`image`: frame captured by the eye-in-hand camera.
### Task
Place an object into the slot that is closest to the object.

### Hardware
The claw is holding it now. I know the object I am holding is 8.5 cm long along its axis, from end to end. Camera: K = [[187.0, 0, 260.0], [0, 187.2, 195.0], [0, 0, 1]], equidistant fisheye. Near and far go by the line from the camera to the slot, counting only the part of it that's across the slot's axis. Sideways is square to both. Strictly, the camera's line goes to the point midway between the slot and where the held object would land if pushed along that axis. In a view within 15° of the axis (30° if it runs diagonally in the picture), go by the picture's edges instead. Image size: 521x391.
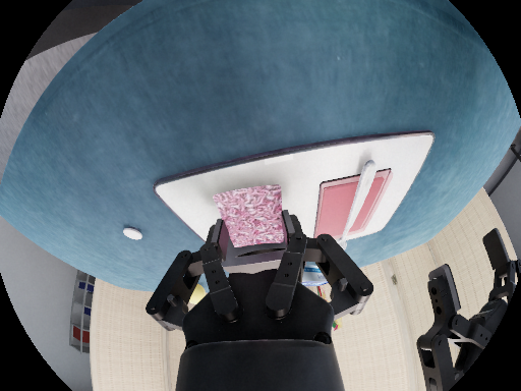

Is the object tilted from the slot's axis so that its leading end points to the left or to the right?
Left

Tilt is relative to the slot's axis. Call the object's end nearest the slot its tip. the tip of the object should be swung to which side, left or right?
right

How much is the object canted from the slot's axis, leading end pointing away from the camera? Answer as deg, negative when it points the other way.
-5

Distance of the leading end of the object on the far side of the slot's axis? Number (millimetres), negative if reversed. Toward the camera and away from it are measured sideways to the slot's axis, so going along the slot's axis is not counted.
4.6

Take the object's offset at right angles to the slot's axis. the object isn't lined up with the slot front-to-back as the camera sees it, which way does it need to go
forward, toward the camera

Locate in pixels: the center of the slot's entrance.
[260, 251]

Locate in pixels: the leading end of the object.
[258, 244]

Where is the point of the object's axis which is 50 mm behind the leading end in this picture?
[252, 217]

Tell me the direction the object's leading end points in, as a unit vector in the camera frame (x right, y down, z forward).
[0.11, 0.71, 0.70]

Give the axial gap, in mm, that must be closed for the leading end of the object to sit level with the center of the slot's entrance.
Hard to tell at this size: about 3 to 26 mm. A closer look would help.

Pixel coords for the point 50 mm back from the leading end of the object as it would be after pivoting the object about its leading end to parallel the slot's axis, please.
[247, 224]

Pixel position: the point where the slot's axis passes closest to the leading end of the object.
[259, 248]

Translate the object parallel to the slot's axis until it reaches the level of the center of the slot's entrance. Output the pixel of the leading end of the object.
[260, 247]
